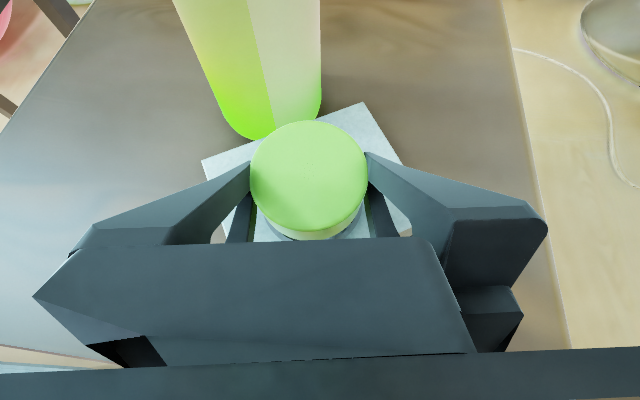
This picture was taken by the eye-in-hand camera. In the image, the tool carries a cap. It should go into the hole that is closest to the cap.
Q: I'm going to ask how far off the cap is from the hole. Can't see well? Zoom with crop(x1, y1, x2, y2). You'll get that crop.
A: crop(240, 130, 440, 330)
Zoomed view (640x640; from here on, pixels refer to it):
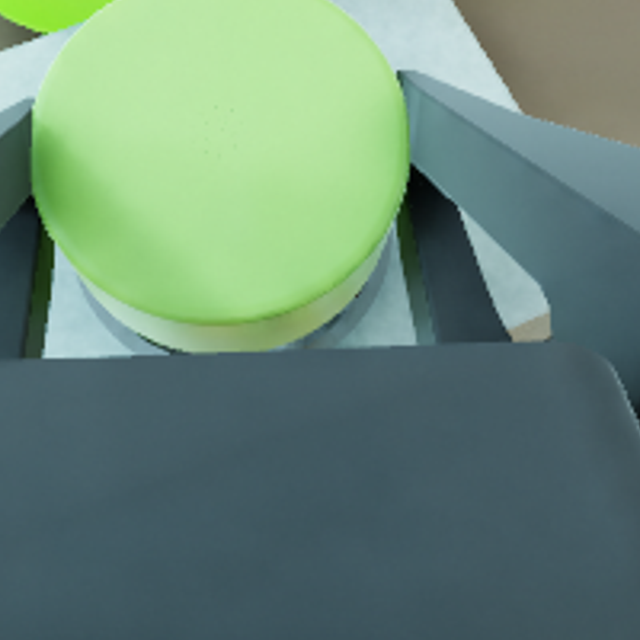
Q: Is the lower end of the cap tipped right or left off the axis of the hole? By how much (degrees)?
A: 1 degree right
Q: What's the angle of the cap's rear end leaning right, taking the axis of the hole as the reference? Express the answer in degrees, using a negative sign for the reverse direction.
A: -1
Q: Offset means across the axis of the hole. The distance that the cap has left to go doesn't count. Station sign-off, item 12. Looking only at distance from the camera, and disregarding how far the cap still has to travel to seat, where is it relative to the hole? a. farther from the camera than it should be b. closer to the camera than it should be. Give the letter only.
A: b
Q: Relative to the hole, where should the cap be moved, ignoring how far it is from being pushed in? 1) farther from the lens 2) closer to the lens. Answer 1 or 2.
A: 1
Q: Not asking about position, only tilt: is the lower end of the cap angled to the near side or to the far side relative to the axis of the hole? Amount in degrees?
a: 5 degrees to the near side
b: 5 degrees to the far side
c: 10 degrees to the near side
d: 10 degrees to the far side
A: b
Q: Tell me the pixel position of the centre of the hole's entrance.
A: (231, 223)
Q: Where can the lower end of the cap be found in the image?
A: (226, 193)
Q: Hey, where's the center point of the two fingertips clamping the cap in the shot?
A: (221, 125)
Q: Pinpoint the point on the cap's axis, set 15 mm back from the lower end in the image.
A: (221, 153)
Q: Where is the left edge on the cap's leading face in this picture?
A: (61, 207)
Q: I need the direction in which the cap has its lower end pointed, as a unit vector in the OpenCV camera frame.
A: [0.01, 0.31, 0.95]
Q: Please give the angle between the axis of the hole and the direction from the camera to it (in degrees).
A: 23
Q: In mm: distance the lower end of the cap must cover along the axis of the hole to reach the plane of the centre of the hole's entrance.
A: 22.4 mm
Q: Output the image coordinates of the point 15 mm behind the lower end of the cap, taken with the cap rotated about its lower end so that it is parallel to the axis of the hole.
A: (221, 145)
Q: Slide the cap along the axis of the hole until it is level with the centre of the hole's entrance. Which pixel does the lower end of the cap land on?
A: (230, 249)
